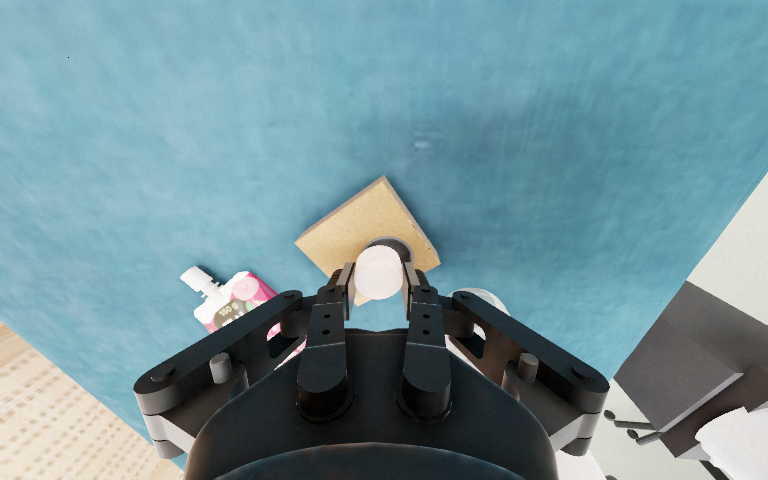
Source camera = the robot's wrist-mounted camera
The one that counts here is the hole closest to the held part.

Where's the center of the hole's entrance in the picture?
(386, 259)
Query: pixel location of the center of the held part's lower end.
(378, 264)
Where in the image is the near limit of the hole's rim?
(389, 238)
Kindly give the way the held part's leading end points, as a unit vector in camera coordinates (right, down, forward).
[-0.02, -0.48, 0.87]
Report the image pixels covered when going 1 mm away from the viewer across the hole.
1.1
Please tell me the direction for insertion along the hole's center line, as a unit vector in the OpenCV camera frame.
[0.04, -0.48, 0.88]
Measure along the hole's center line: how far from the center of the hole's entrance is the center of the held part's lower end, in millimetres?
10 mm
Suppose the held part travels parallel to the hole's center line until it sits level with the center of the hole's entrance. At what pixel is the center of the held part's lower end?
(379, 256)
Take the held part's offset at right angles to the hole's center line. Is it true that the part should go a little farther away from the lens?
Yes
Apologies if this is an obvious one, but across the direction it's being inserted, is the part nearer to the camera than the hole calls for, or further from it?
nearer
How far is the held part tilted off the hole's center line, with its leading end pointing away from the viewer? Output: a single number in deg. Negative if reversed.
0
